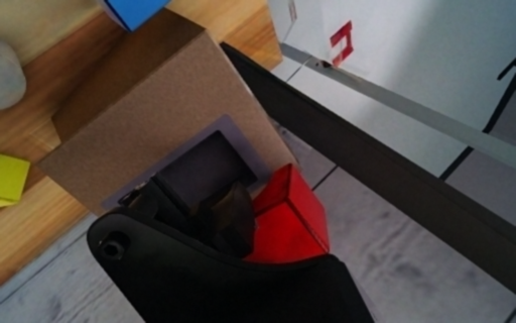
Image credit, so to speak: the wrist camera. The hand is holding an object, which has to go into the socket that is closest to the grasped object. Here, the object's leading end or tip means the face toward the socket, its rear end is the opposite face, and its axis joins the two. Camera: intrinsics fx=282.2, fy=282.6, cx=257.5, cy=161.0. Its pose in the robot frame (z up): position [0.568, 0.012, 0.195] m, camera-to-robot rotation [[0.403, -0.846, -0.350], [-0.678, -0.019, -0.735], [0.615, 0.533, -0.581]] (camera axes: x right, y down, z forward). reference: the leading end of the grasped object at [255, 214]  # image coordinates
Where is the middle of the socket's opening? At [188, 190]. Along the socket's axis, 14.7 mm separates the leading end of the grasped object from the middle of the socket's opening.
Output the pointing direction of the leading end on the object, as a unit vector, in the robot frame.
[0.09, -0.75, -0.66]
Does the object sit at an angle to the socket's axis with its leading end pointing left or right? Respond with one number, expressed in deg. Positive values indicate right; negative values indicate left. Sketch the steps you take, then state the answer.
Leading end at [255, 214]
20 mm back along its center line: [249, 242]
If it were straight, that would be at [260, 242]
The difference has a component of 10.8 px left
At about 2.32 px/mm, that's 10.8 / 2.32 = 4.7 mm
Its rear end leans asin(4.7 / 20) = 14° that way, so its leading end points right
So: 14
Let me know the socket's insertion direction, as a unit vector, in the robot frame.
[0.00, -0.59, -0.81]
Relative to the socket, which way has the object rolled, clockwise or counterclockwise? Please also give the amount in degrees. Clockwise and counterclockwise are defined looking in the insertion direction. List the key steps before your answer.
Across its leading end, its midline runs from [237, 192] to [272, 235]
Matched to the socket, that would run from [238, 192] to [272, 235]
So it's rolled about 2° counterclockwise
So: Counterclockwise, 2°
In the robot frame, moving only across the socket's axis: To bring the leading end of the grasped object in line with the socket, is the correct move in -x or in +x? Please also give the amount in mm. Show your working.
Move right ≈ -34.2 mm, along [0.33, -0.76, 0.56]
Move away from the camera ≈ -4.1 mm, along [-0.95, -0.26, 0.19]
x: -34.2 × 0.33 + -4.1 × -0.95 = -7.4 mm
So: -x, 7.4 mm
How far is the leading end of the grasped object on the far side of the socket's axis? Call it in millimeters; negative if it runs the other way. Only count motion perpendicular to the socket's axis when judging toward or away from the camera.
4.1
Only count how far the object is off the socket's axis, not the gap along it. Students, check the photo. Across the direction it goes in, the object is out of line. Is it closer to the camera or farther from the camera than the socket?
Farther
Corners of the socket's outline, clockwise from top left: [116, 201], [218, 128], [259, 179], [162, 242]
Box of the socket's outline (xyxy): [116, 128, 259, 242]
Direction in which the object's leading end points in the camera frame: [0.14, -0.42, 0.90]
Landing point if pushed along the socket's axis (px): [253, 198]
